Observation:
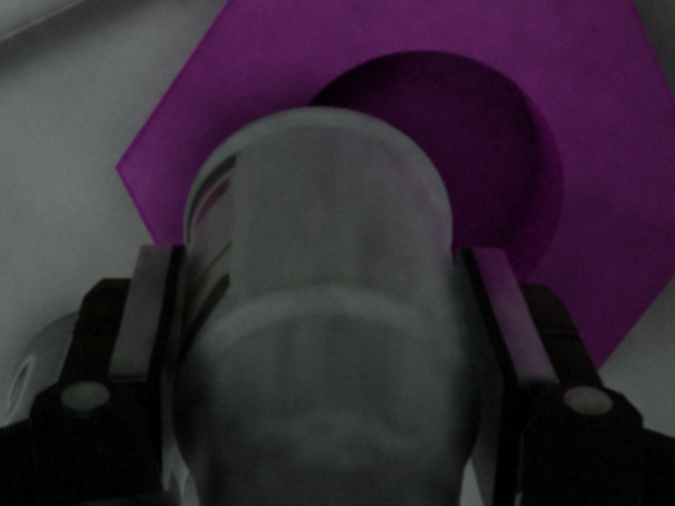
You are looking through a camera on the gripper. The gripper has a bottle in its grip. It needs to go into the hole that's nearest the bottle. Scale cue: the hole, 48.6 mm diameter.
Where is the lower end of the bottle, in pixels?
[317, 226]

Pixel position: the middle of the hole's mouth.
[419, 192]

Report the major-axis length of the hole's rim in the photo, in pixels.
288 px

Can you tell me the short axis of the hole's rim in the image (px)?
274 px

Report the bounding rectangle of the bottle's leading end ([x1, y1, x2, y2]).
[185, 104, 450, 337]

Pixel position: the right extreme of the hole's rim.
[562, 164]

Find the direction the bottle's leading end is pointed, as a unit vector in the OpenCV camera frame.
[0.00, -0.39, 0.92]

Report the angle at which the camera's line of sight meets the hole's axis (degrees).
16.9°

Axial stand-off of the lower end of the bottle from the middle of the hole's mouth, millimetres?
6 mm

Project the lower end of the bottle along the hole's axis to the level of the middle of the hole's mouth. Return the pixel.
[316, 215]

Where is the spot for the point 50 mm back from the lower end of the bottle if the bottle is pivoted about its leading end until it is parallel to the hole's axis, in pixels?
[323, 347]

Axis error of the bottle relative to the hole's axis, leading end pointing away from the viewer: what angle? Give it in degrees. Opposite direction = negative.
-11.0

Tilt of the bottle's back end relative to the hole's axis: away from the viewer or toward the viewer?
away

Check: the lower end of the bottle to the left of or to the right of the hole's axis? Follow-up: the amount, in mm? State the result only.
left, 18 mm

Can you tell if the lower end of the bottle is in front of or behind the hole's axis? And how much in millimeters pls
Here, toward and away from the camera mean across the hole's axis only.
behind, 1 mm
